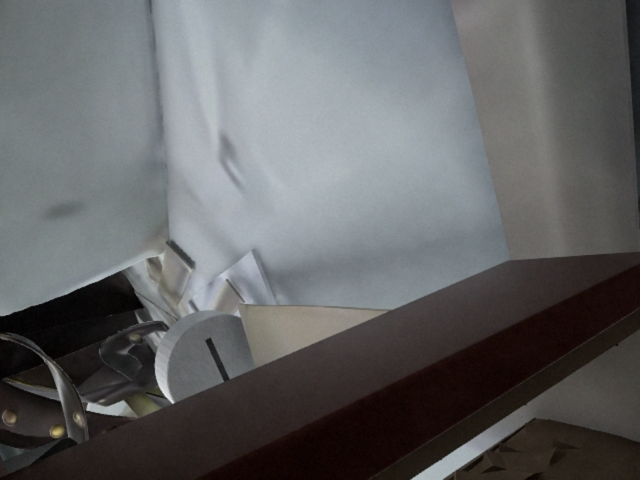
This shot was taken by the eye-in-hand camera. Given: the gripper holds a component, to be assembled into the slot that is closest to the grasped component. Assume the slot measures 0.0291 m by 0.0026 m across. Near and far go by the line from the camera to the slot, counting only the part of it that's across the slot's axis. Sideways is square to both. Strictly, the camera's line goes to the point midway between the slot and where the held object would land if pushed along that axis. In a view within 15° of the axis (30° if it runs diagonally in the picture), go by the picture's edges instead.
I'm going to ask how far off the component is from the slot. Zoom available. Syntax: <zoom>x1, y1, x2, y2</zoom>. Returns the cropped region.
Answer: <zoom>170, 220, 400, 450</zoom>
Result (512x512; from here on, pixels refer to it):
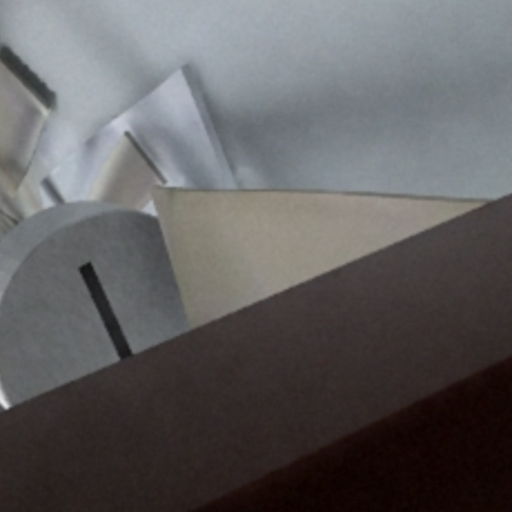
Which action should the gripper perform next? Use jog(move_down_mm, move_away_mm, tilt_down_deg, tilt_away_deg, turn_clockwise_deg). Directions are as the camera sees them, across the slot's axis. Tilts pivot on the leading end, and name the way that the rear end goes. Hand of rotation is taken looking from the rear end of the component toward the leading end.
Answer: jog(16.7, 0.3, 1, 9, -9)
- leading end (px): x=171, y=256
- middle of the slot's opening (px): x=114, y=331
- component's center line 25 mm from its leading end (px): x=211, y=264
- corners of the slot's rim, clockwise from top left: x=78, y=268, x=90, y=261, x=150, y=392, x=138, y=399
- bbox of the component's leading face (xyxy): [147, 185, 196, 327]
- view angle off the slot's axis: 23°
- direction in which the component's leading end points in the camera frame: [-0.40, 0.12, 0.91]
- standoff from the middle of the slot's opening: 0.0104 m
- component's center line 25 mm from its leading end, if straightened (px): x=229, y=275
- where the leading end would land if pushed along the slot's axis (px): x=151, y=249
